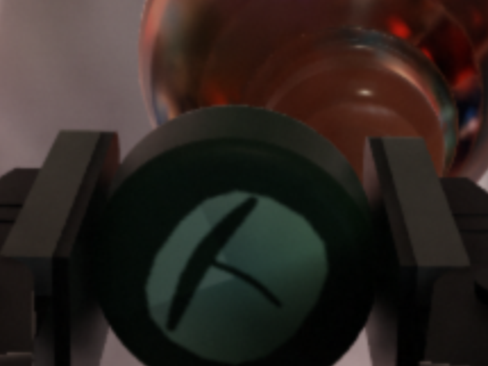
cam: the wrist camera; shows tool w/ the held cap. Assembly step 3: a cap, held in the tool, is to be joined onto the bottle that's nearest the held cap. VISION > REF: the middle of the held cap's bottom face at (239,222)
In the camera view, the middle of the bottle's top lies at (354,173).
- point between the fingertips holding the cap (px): (240,229)
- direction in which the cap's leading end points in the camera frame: [0.01, -0.20, 0.98]
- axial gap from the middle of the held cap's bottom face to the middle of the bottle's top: 22.9 mm
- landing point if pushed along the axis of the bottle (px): (241,145)

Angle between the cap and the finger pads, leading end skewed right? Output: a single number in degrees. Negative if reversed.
0

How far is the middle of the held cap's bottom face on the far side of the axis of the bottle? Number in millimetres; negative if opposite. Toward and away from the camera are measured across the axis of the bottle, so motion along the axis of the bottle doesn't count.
-5.4

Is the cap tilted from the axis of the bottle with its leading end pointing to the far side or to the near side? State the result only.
far side

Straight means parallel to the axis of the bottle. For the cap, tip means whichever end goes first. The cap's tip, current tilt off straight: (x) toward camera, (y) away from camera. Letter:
y
